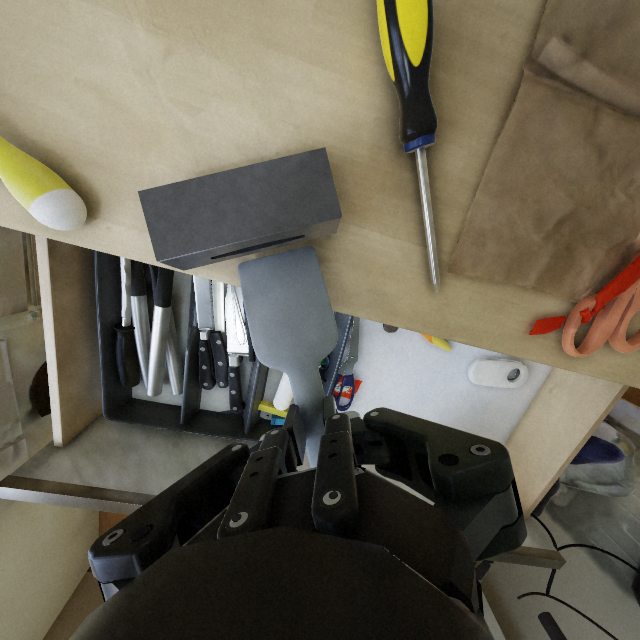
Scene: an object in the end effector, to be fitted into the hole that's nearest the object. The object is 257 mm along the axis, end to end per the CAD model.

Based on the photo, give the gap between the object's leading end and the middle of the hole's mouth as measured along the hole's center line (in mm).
2.7
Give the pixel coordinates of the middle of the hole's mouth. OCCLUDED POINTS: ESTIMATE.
(258, 247)
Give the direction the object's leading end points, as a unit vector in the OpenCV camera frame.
[-0.25, -0.97, 0.07]
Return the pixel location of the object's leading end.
(274, 254)
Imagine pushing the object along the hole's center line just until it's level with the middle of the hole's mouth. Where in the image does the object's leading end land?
(273, 250)
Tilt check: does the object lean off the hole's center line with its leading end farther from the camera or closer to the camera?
farther
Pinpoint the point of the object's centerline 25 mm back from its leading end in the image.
(283, 288)
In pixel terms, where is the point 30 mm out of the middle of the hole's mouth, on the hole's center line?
(270, 293)
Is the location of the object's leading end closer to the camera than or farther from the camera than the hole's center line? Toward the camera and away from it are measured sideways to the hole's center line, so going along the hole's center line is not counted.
farther
